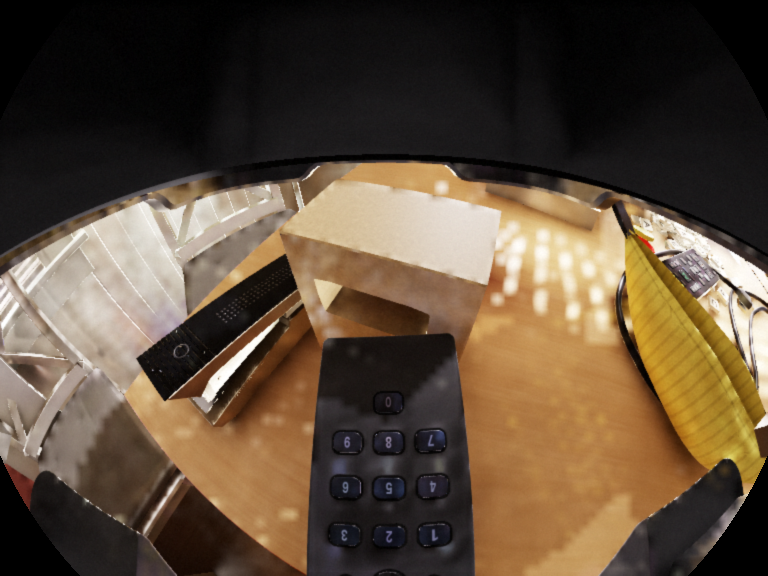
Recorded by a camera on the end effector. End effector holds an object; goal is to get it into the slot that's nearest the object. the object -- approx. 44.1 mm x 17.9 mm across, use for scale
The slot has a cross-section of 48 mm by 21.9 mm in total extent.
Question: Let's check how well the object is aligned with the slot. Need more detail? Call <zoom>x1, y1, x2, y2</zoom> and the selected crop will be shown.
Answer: <zoom>150, 106, 620, 576</zoom>
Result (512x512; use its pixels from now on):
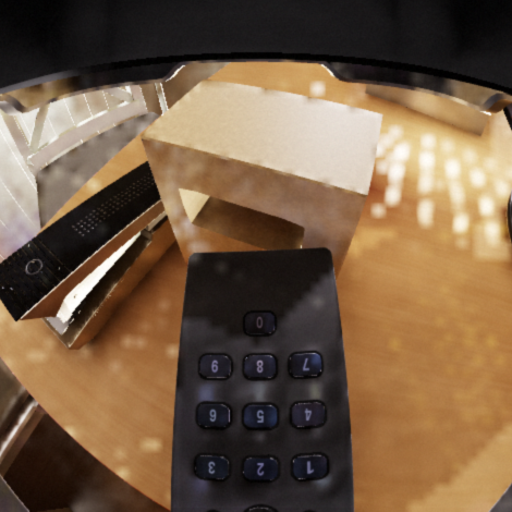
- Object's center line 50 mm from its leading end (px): (262, 421)
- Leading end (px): (260, 262)

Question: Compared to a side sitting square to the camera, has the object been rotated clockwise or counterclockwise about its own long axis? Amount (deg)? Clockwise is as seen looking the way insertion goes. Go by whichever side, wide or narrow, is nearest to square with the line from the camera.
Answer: Counterclockwise, 3°
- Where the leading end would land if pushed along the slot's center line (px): (274, 233)

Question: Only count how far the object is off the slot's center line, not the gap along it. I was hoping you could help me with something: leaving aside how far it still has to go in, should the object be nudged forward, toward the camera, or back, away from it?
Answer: back
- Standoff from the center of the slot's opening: 12.6 mm
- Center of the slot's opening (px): (239, 224)

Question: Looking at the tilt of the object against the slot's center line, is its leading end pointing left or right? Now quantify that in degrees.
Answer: Left, 23°

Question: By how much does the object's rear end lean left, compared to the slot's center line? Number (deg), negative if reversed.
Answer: -23
